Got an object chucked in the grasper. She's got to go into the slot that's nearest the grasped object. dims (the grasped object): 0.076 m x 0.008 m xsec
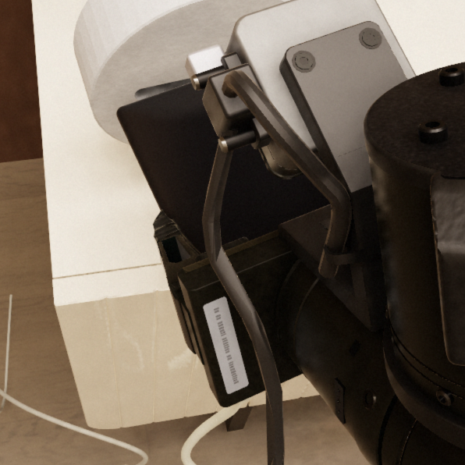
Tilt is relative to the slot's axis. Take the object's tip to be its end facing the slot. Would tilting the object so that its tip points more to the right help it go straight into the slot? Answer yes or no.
yes
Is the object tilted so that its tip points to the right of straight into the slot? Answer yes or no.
no
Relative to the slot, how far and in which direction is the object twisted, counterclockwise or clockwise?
It's twisted 3° counterclockwise.
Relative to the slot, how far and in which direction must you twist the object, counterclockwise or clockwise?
Twist it 3° clockwise.
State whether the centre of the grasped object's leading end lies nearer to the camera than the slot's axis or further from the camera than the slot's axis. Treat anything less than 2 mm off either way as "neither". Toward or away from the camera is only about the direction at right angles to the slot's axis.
nearer
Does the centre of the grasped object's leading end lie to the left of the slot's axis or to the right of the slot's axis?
left
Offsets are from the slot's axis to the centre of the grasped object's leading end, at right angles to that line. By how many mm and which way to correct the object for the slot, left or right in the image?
10.3 mm right
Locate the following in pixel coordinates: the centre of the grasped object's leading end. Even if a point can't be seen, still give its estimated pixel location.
(186, 85)
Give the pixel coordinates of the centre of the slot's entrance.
(206, 80)
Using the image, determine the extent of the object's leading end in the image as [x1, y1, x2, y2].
[115, 58, 254, 113]
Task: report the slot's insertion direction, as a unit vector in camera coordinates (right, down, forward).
[-0.31, -0.80, 0.51]
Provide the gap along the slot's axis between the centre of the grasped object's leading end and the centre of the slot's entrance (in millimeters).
11.6
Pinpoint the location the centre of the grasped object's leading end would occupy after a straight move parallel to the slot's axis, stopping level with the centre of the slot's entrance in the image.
(179, 68)
